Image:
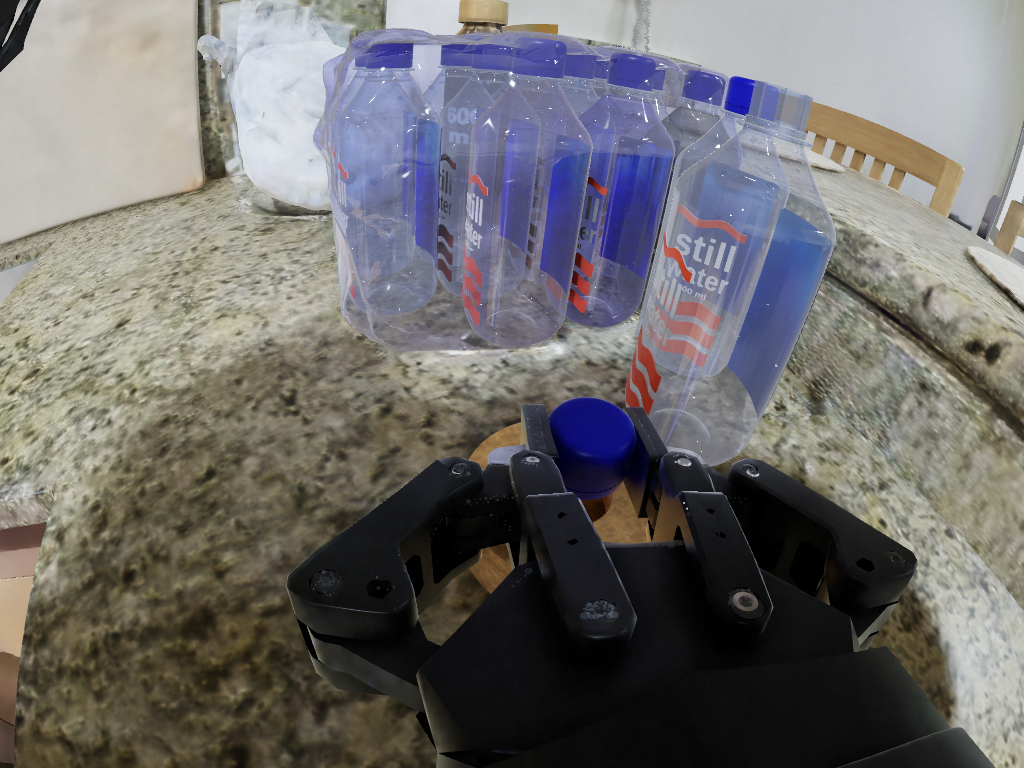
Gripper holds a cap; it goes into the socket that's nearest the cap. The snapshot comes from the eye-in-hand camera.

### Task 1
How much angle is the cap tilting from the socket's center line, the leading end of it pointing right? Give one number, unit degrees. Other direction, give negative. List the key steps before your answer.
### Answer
Leading end at (583, 466)
20 mm back along its center line: (593, 424)
If it were straight, that would be at (594, 422)
The difference has a component of 1.3 px left
At about 3.19 px/mm, that's 1.3 / 3.19 = 0.4 mm
Its upper end leans asin(0.4 / 20) = 1° that way, so its leading end points right
So: 1
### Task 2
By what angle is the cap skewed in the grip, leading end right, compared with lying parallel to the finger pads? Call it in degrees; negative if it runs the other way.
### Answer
0
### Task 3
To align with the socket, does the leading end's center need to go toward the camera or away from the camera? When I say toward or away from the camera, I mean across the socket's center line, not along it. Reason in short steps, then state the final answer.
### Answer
Leading end at (583, 466), socket at (568, 488)
Gap along the axis ≈ 18.2 mm
Pushed straight in, it lands at (573, 499)
Its miss has a component of 8.9 px toward the camera
Scale that way ≈ 2.04 px/mm
Offset = 8.9 / 2.04 = 4.4 mm
So: away
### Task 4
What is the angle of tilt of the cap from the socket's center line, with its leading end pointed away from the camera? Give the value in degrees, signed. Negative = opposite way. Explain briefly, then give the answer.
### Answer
Leading end at (583, 466)
20 mm back along its center line: (593, 424)
If it were straight, that would be at (594, 422)
The difference has a component of 2.0 px toward the camera
At about 2.09 px/mm, that's 2.0 / 2.09 = 1.0 mm
Its upper end leans asin(1.0 / 20) = 3° that way, so its leading end points away from the camera
So: 3
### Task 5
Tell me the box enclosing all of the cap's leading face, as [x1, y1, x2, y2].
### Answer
[540, 435, 624, 500]
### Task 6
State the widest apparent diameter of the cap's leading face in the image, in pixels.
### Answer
85
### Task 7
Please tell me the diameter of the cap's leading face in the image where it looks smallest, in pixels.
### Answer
64
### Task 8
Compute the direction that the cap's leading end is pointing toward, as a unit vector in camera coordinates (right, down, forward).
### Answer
[-0.06, 0.76, 0.65]
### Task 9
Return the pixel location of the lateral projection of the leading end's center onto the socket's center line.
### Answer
(577, 455)
